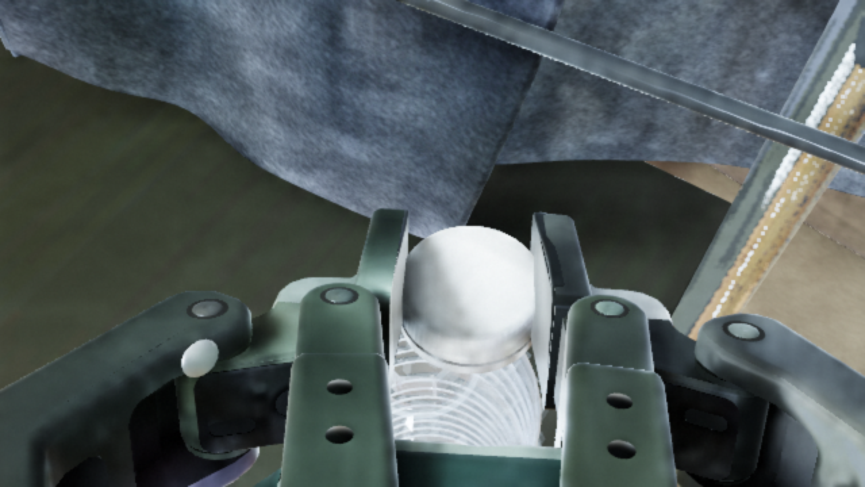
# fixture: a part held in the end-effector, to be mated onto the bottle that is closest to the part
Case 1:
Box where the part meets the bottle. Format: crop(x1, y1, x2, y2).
crop(240, 117, 610, 487)
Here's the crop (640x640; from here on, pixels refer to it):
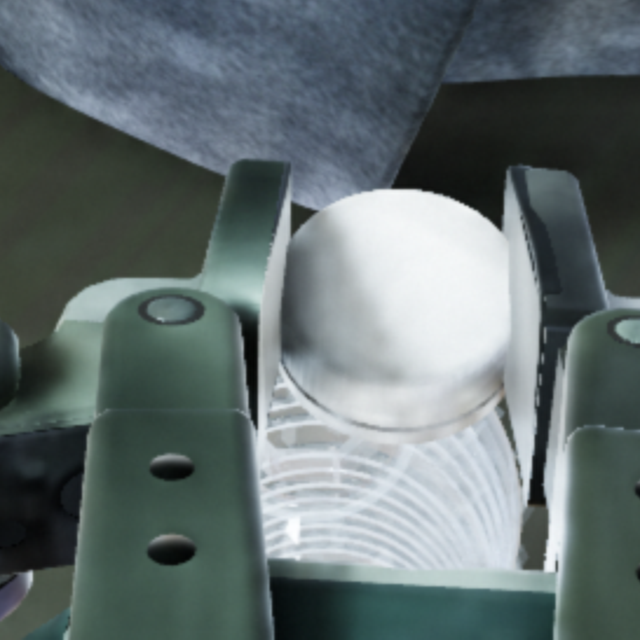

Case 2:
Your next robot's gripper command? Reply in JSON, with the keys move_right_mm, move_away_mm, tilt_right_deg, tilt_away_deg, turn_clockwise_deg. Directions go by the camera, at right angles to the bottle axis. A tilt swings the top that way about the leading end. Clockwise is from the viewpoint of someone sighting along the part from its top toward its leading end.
{"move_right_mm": -10.7, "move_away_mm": 4.6, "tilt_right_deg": 0, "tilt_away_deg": -9, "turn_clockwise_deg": 0}
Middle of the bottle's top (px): (309, 381)
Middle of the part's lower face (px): (396, 340)
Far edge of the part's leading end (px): (394, 244)
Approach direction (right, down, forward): [0.01, 0.50, 0.86]
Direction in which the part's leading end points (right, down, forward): [0.00, 0.63, 0.77]
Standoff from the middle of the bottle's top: 22 mm
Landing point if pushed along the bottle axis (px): (391, 414)
